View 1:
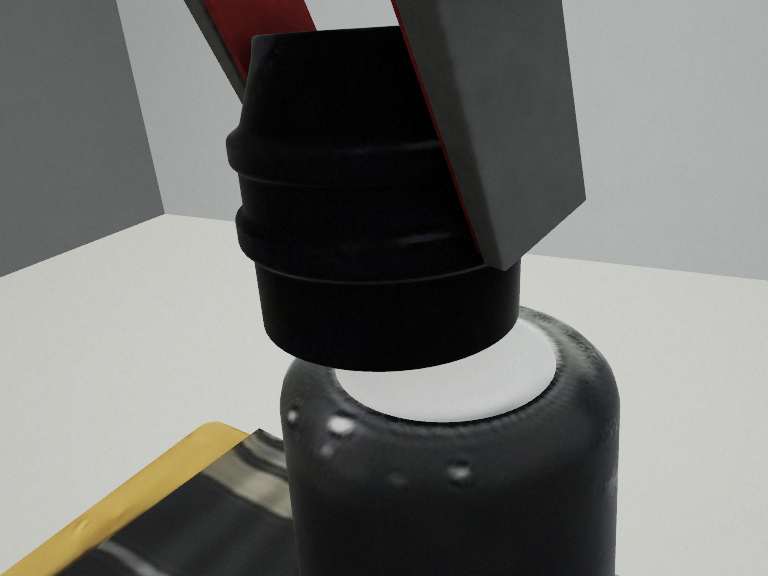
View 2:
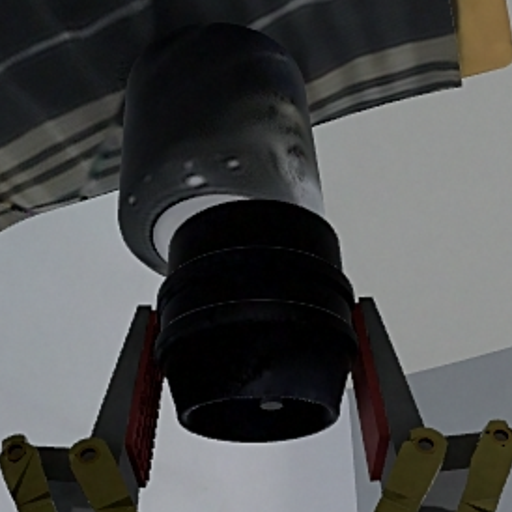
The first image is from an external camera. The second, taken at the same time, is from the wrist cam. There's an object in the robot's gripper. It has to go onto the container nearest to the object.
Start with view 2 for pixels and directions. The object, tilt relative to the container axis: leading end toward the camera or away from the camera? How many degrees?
1° toward

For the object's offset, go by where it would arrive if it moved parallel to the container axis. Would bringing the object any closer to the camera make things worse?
Yes

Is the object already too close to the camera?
Yes

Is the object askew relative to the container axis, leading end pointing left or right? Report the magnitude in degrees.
1° left
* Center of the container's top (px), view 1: (441, 354)
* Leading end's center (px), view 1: (390, 308)
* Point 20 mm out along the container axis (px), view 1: (438, 275)
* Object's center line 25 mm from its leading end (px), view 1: (384, 205)
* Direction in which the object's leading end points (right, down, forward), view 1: [0.06, 0.92, 0.39]
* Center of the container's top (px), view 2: (221, 241)
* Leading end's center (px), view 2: (254, 253)
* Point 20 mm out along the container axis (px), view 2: (220, 287)
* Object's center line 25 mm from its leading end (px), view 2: (255, 316)
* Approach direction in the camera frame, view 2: [0.00, -0.81, 0.59]
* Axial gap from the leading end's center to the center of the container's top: 9 mm
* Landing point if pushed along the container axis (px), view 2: (253, 231)
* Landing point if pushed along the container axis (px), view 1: (393, 342)

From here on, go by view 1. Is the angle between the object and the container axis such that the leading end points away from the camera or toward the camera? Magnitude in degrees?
1° toward

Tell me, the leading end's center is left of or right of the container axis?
Left

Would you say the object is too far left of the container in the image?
Yes
